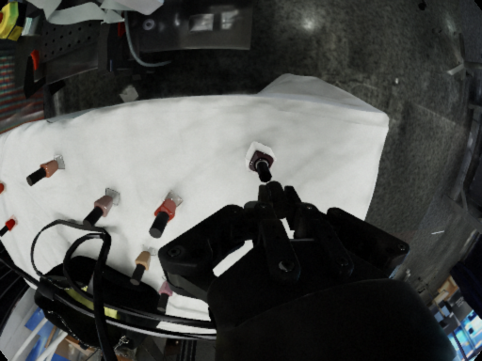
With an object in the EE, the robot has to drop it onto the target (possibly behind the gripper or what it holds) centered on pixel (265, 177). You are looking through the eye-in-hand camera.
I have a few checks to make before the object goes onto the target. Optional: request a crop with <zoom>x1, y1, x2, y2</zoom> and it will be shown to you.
<zoom>220, 150, 320, 250</zoom>
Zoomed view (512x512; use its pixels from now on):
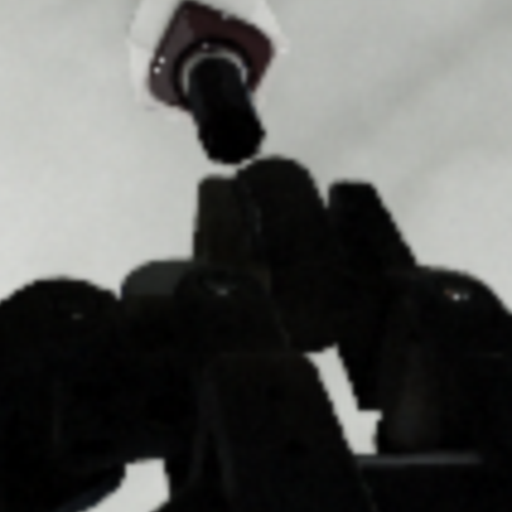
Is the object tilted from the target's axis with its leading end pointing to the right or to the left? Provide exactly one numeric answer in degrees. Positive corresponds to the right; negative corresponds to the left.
0
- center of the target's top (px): (232, 137)
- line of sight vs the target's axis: 26 degrees
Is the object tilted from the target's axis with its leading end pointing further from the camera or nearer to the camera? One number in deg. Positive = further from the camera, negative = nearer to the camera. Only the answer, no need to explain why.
0
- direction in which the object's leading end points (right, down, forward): [-0.02, -0.44, 0.90]
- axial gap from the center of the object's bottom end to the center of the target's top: 20.9 mm
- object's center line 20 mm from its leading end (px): (289, 259)
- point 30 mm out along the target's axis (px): (255, 213)
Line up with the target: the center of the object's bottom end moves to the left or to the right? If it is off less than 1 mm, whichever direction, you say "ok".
left
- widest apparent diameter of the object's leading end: 96 px
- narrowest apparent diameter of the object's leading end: 83 px
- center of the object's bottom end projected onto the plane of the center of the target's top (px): (252, 147)
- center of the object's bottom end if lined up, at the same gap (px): (247, 188)
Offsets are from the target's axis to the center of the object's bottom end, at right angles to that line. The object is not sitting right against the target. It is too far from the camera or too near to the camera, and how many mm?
Too far from the camera, by 3.4 mm.
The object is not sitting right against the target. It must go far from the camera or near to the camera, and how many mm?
Near to the camera, by 3.4 mm.
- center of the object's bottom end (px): (270, 198)
